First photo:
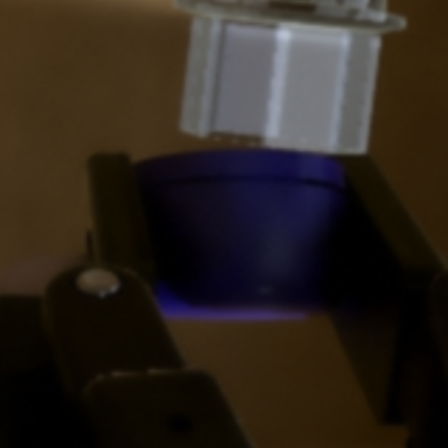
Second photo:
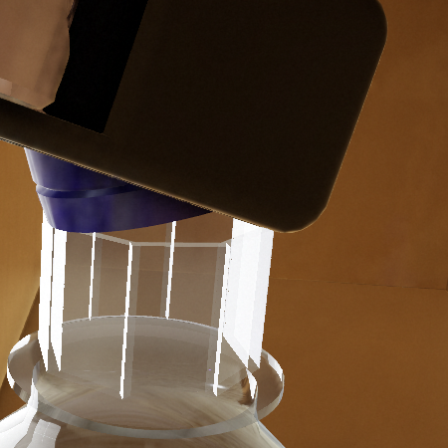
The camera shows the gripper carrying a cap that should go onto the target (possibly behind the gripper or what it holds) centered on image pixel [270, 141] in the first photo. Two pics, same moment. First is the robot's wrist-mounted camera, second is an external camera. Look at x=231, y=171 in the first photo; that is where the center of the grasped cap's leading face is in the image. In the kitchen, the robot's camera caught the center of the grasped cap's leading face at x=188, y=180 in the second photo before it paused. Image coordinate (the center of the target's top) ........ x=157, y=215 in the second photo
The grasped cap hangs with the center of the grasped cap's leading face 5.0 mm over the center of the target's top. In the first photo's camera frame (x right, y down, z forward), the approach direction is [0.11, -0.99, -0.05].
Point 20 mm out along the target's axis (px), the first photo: x=253, y=281
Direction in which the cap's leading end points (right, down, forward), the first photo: [0.01, -0.97, 0.25]
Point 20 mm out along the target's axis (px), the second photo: x=170, y=29
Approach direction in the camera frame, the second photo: [-0.06, 0.96, 0.27]
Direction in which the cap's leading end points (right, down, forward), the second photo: [0.25, 0.93, 0.26]
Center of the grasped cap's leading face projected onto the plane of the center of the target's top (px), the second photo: x=184, y=226
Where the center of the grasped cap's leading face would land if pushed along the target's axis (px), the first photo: x=235, y=136

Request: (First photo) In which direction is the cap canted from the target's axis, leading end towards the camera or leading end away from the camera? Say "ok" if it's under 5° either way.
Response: Away

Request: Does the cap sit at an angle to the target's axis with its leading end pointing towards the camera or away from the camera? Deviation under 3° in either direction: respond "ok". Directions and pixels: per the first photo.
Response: Away

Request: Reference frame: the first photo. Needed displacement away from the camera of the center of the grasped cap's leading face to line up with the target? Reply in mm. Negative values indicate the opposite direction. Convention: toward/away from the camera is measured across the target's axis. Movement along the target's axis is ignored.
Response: -0.5

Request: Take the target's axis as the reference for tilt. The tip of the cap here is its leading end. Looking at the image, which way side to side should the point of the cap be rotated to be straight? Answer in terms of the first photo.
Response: Right

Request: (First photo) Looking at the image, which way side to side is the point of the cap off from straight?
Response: Left

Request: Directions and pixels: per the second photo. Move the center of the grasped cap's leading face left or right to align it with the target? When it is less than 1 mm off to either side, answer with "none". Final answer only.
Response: Left

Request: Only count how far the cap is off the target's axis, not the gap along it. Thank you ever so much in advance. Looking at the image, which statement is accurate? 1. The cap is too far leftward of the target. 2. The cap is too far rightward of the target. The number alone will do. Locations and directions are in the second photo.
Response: 2
